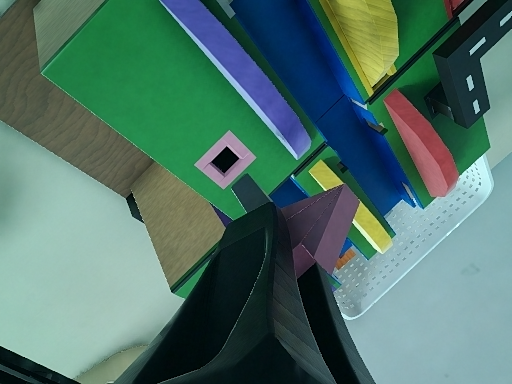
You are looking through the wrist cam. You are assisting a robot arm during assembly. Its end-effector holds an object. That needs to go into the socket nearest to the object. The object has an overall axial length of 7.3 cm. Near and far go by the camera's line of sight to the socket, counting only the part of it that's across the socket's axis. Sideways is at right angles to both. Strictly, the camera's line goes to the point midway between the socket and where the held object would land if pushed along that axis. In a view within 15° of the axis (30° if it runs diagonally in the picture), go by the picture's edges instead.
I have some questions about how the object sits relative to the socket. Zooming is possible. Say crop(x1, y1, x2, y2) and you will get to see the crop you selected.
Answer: crop(170, 130, 280, 240)
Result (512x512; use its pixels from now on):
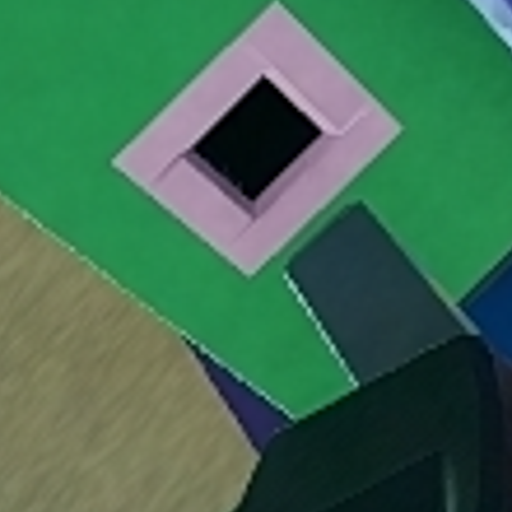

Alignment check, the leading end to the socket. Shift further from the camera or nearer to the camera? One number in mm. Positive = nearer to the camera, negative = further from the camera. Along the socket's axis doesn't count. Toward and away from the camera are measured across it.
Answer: -3.0

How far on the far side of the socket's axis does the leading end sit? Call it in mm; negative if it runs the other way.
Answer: -3.0

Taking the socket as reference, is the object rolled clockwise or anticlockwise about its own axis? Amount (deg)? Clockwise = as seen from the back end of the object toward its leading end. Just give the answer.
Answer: clockwise, 1 degree

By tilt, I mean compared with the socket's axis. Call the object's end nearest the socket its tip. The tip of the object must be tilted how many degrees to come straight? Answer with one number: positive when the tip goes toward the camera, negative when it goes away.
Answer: +14°

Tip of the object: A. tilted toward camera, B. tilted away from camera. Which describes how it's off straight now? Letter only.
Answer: B

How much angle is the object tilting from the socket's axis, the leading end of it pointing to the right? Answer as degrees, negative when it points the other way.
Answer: +1
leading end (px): [343, 254]
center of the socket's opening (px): [262, 144]
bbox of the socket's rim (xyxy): [185, 71, 336, 215]
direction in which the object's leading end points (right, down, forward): [-0.30, -0.38, 0.88]
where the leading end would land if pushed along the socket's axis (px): [244, 130]
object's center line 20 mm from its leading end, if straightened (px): [436, 369]
